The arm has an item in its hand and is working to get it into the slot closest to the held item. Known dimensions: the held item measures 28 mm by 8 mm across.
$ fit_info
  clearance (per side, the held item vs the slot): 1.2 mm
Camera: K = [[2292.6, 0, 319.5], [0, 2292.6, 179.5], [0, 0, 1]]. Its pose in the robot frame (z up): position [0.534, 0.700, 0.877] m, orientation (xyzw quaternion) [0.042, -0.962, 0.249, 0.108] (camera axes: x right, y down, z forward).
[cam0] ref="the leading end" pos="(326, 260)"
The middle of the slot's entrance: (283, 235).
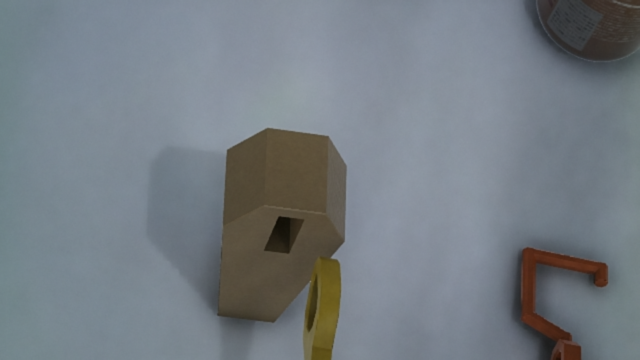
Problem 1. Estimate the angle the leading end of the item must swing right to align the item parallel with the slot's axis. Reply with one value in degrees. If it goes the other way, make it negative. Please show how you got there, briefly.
Leading end at (326, 260)
30 mm back along its center line: (320, 329)
If it were straight, that would be at (324, 328)
The difference has a component of 4.1 px left
At about 2.55 px/mm, that's 4.1 / 2.55 = 1.6 mm
Its rear end leans asin(1.6 / 30) = 3° that way, so its leading end points right
Answer: -3
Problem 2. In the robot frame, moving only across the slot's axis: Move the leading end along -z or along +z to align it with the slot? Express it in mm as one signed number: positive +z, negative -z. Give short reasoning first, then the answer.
Move right ≈ -17.4 mm, along [-0.98, 0.00, 0.21]
Move to the far side ≈ -2.0 mm, along [-0.21, 0.00, -0.98]
z: -17.4 × 0.21 + -2.0 × -0.98 = -1.7 mm
Answer: -1.7
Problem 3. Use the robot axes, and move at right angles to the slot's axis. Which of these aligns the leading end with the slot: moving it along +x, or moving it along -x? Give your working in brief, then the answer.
Move right ≈ -17.4 mm, along [-0.98, 0.00, 0.21]
Move to the far side ≈ -2.0 mm, along [-0.21, 0.00, -0.98]
x: -17.4 × -0.98 + -2.0 × -0.21 = 17.5 mm
Answer: +x
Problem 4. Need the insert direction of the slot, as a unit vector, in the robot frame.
[0.00, -1.00, 0.00]
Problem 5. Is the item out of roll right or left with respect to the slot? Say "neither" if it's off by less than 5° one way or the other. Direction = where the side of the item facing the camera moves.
neither
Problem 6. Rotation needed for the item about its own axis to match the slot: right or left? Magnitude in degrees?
Left, 1°
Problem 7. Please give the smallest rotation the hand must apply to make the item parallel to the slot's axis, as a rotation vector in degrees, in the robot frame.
[2, 0, 3]
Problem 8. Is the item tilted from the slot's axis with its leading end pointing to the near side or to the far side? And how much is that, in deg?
Near side, 1°
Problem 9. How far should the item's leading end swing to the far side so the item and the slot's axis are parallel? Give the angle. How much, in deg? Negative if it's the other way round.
1
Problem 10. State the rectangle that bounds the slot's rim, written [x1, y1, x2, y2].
[263, 216, 304, 253]
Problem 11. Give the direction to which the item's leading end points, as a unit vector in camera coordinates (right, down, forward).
[0.08, -0.88, 0.47]
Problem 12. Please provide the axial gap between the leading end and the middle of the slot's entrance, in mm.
9.8 mm
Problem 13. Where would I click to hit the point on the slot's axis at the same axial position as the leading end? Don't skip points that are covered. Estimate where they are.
(283, 257)
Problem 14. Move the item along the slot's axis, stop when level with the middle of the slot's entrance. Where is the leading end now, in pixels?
(327, 239)
